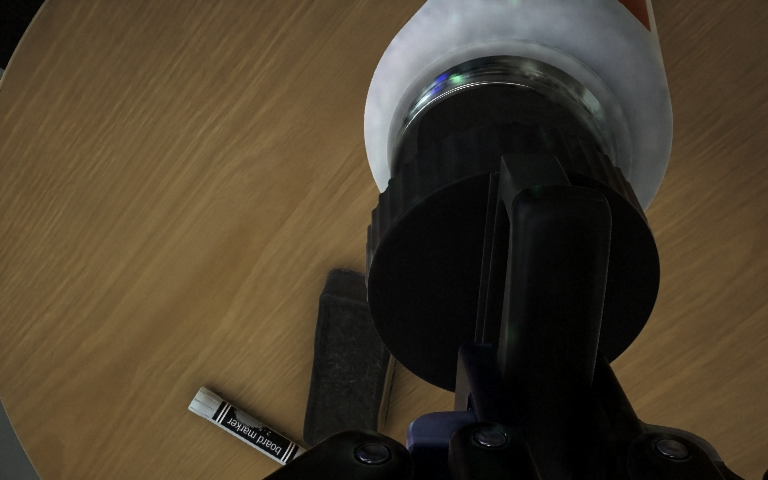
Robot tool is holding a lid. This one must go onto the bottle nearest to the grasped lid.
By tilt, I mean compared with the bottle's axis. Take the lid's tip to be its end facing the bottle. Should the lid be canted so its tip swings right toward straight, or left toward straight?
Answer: Right
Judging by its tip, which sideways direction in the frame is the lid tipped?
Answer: Left
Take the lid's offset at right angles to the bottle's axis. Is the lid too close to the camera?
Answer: No.
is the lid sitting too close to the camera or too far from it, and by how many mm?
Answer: too far from the camera, 10 mm
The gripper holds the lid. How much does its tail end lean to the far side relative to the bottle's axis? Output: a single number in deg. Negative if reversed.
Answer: 3
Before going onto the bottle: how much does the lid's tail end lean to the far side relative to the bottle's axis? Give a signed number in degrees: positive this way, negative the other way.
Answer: 3
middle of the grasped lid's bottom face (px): (501, 244)
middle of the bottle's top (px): (496, 187)
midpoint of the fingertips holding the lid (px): (526, 390)
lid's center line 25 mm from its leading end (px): (514, 305)
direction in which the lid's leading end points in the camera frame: [0.00, -0.55, 0.83]
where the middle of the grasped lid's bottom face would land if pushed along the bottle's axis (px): (506, 225)
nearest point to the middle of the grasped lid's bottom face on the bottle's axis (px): (491, 204)
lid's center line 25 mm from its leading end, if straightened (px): (488, 294)
